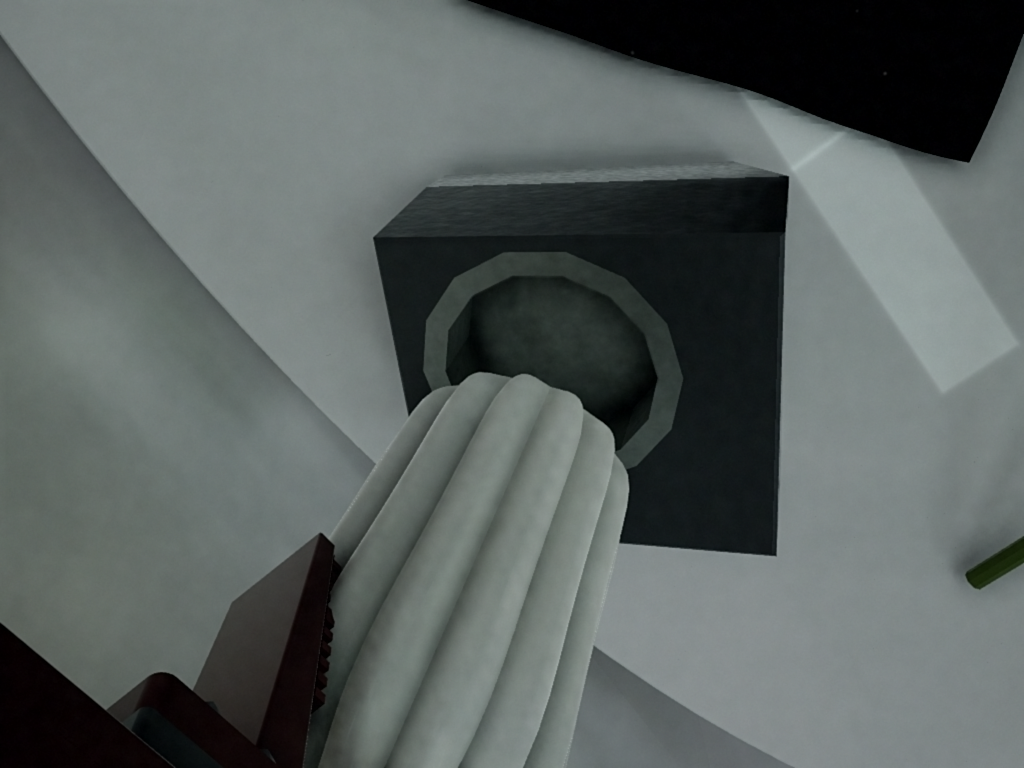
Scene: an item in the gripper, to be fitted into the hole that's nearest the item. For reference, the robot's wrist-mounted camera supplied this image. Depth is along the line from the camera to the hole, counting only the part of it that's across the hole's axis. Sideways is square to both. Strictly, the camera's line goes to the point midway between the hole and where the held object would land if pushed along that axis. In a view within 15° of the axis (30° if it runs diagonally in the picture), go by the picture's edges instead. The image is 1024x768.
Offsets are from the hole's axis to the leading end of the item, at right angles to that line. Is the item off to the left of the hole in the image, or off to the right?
It's off to the right.
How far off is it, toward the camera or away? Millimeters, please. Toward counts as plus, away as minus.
-5 mm
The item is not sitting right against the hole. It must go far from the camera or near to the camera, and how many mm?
Near to the camera, by 5 mm.
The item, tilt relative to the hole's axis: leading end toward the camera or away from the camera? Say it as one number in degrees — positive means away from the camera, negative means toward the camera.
-4
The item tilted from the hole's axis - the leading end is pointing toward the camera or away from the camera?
Toward
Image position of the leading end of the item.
(523, 447)
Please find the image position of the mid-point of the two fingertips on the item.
(398, 689)
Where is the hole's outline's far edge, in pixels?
(511, 452)
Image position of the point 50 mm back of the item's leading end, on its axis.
(459, 594)
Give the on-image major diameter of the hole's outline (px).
215 px
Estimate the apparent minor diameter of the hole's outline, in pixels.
181 px
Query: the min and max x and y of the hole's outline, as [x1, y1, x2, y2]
[445, 275, 656, 464]
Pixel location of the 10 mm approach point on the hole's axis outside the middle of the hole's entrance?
(539, 392)
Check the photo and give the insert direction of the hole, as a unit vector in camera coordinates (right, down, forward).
[0.27, -0.50, 0.83]
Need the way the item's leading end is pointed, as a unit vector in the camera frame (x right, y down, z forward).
[0.28, -0.56, 0.78]
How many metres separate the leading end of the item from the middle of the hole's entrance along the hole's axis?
0.028 m
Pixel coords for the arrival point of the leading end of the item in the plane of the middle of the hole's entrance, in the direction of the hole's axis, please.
(550, 390)
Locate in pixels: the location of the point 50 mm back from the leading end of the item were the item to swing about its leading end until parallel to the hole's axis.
(461, 582)
